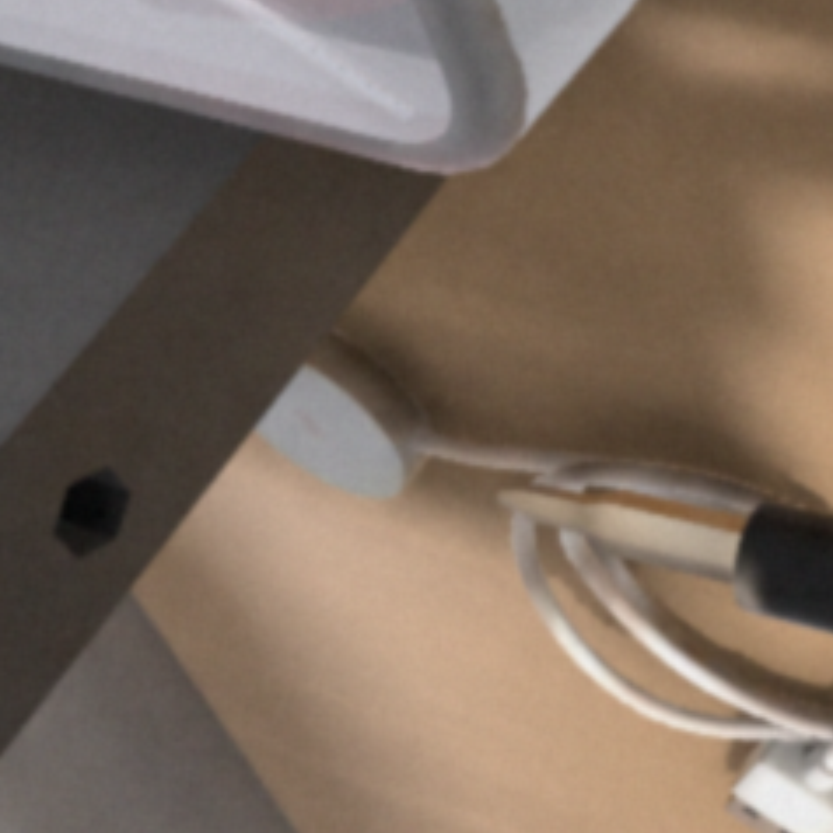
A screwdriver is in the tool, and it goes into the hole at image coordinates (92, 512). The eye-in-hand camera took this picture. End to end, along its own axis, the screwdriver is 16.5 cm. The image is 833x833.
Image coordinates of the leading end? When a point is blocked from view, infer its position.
(501, 494)
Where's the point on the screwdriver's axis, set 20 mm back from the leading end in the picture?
(781, 560)
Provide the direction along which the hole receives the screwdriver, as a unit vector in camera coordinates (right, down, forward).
[-0.87, -0.19, 0.47]
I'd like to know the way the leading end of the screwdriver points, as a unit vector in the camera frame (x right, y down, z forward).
[-0.92, -0.17, 0.36]
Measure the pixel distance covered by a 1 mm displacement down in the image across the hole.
14.4
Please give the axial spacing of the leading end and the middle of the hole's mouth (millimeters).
34 mm
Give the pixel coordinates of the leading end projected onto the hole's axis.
(455, 636)
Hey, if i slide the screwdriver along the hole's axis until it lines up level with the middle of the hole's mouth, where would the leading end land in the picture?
(137, 386)
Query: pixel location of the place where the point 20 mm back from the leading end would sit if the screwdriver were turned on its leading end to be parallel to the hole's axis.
(760, 571)
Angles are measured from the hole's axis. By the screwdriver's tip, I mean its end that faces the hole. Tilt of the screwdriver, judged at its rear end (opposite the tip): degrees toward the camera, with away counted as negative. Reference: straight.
-6°
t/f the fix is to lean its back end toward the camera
true
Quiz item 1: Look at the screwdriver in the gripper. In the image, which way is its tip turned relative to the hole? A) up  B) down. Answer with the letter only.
B
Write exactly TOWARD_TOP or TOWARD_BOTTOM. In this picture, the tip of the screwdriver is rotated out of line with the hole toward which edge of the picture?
TOWARD_BOTTOM
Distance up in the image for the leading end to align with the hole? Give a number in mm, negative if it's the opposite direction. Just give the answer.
-9
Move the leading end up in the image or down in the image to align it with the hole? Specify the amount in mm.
Down, 9 mm
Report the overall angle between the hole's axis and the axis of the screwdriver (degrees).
7°
